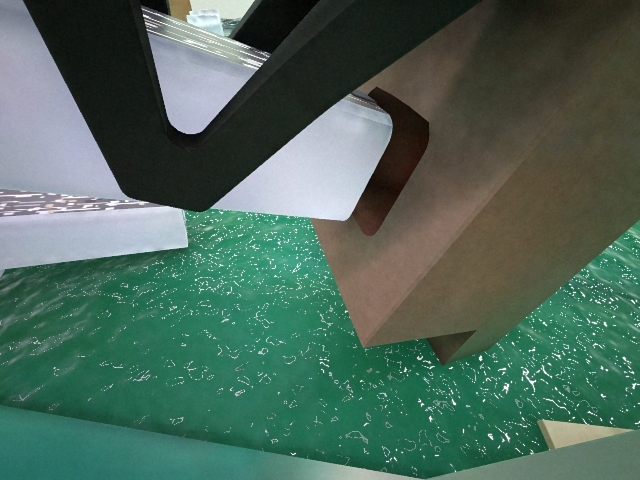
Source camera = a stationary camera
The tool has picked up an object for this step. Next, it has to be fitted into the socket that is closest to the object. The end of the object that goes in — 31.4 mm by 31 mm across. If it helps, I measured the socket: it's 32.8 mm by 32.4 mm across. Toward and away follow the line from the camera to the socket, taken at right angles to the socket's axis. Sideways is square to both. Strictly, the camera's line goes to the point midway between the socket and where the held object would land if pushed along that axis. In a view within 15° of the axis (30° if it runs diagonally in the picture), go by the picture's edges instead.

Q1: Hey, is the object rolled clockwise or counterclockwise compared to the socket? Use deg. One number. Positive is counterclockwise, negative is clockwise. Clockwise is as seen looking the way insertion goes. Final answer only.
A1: 0
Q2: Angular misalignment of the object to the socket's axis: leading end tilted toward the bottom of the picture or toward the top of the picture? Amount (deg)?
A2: 1° down
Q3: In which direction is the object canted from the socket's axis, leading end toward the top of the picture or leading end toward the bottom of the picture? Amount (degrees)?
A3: 1° down
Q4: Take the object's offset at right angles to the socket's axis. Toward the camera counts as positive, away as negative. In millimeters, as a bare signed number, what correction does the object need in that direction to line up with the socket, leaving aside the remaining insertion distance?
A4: 6.8
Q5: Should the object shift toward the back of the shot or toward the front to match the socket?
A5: Toward the front
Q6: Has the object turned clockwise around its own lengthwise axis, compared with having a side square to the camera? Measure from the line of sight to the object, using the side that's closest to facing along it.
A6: yes
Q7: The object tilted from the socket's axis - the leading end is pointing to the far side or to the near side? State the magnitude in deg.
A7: 2° to the far side
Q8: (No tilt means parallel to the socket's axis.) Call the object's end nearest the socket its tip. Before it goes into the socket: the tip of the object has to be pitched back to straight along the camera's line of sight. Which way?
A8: Toward the lens
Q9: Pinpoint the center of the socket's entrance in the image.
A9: [370, 161]
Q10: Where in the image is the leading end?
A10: [346, 152]
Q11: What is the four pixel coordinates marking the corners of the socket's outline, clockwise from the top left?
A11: [371, 81], [440, 126], [369, 244], [332, 180]
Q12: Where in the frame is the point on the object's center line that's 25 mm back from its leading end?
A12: [260, 132]
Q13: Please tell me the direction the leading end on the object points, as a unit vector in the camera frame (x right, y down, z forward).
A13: [0.89, 0.05, 0.46]
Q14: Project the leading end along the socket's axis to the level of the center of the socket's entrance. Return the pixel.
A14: [359, 155]
